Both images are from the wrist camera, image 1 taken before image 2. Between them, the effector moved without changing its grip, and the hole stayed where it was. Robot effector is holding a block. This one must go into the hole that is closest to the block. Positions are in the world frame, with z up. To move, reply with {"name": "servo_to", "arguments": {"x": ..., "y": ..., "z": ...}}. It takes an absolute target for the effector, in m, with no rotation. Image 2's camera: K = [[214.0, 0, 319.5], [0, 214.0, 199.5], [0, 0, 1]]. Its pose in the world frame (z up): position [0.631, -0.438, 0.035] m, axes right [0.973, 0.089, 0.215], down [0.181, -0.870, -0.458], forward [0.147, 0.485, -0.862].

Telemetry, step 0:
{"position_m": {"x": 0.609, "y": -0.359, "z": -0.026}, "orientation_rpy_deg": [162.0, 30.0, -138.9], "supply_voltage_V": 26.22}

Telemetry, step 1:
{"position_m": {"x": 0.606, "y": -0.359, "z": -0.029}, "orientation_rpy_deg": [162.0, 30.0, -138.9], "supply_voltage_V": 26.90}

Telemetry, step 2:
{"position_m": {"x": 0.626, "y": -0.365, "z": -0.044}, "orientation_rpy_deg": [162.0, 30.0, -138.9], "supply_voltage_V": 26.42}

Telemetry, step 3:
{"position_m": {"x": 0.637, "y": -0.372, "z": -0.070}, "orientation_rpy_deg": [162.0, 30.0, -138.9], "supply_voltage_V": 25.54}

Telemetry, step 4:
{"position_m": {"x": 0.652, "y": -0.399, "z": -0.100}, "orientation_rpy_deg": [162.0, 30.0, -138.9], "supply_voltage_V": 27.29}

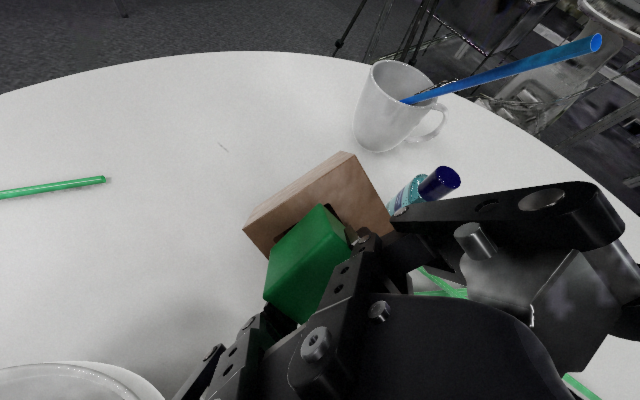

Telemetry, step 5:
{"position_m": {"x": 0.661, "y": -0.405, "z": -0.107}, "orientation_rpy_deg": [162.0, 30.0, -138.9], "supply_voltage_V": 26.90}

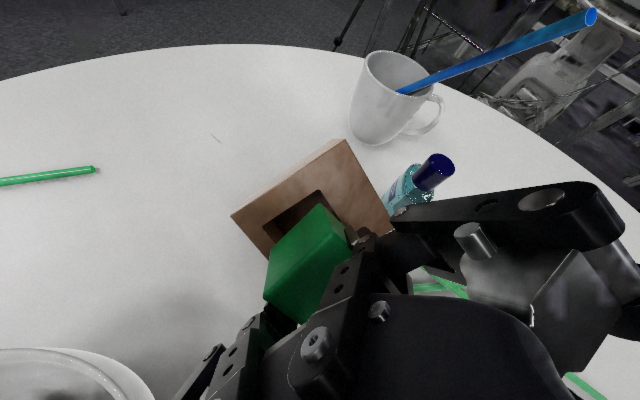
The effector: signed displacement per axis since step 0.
{"x": 0.052, "y": -0.046, "z": -0.081}

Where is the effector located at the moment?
{"x": 0.661, "y": -0.405, "z": -0.107}
